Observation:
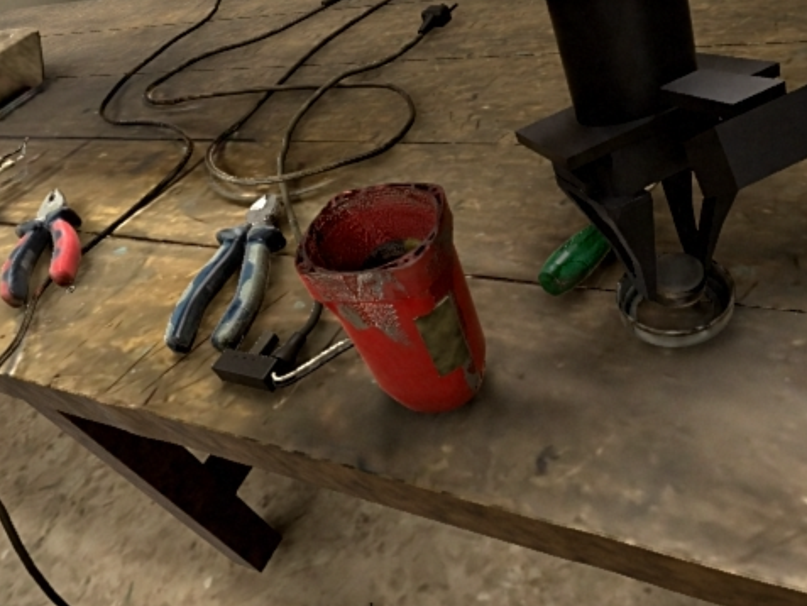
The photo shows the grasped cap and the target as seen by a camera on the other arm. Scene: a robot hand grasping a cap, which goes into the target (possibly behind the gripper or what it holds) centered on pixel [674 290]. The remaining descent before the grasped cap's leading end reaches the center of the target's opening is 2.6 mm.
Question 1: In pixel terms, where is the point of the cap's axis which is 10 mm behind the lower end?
(675, 273)

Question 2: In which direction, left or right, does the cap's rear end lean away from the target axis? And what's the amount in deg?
3° right

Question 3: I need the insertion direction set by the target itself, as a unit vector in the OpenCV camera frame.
[0.23, 0.66, 0.72]

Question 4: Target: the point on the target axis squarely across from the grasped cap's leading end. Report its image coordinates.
(674, 286)

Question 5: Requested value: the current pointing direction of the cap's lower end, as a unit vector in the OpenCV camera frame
[0.20, 0.58, 0.79]

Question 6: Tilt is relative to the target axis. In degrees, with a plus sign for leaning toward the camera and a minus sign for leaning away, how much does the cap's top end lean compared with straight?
+6°

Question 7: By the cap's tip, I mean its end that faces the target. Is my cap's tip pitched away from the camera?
Yes.

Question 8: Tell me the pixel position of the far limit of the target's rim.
(673, 253)

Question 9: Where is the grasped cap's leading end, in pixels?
(675, 285)

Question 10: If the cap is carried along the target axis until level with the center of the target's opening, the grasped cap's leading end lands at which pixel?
(675, 288)

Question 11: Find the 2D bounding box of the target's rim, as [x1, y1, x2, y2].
[619, 253, 732, 330]

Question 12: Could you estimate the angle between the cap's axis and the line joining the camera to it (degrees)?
40
